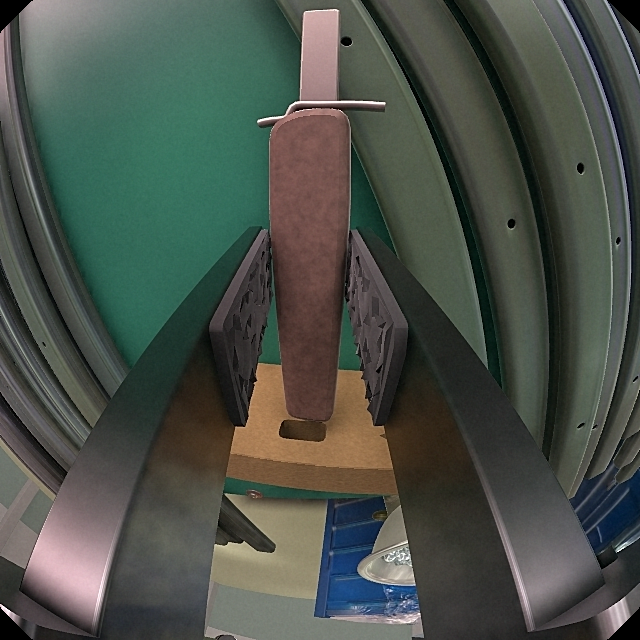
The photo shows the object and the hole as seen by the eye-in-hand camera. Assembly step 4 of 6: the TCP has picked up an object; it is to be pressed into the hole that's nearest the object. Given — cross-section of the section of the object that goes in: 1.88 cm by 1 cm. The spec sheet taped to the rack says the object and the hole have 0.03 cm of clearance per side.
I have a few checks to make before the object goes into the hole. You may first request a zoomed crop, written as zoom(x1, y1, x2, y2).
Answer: zoom(200, 220, 420, 440)
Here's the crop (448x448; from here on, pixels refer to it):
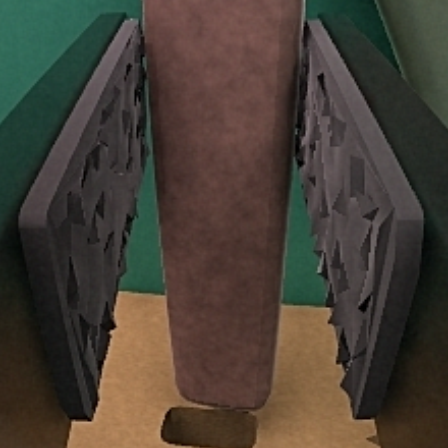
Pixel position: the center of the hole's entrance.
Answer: (209, 428)
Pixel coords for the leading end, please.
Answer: (225, 395)
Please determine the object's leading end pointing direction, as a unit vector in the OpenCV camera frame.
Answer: [-0.02, 0.89, 0.46]
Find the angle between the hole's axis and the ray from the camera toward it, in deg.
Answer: 40.0°
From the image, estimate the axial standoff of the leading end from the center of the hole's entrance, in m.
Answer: 0.0096 m
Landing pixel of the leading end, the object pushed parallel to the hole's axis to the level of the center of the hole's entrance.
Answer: (226, 426)
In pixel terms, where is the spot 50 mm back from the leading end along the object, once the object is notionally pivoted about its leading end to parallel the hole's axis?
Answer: (222, 157)
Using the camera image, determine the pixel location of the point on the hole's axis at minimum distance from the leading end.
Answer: (208, 397)
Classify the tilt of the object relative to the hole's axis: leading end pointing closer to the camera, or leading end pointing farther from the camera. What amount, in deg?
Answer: closer, 1.5°
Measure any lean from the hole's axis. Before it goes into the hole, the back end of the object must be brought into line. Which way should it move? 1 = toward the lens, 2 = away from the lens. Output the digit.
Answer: 1
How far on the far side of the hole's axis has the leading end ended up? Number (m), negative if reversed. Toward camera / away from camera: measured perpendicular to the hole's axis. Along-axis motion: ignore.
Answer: 0.0003
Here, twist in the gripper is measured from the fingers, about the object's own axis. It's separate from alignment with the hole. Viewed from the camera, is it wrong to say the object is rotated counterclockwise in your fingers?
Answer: Yes
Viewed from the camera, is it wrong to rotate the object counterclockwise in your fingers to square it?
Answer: No
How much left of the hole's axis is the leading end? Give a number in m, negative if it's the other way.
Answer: -0.0034
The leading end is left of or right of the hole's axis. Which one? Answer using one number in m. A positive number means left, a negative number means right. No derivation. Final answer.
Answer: -0.0034
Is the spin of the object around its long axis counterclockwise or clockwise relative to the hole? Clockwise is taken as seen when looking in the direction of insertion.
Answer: clockwise
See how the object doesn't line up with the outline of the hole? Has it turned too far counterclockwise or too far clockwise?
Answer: clockwise
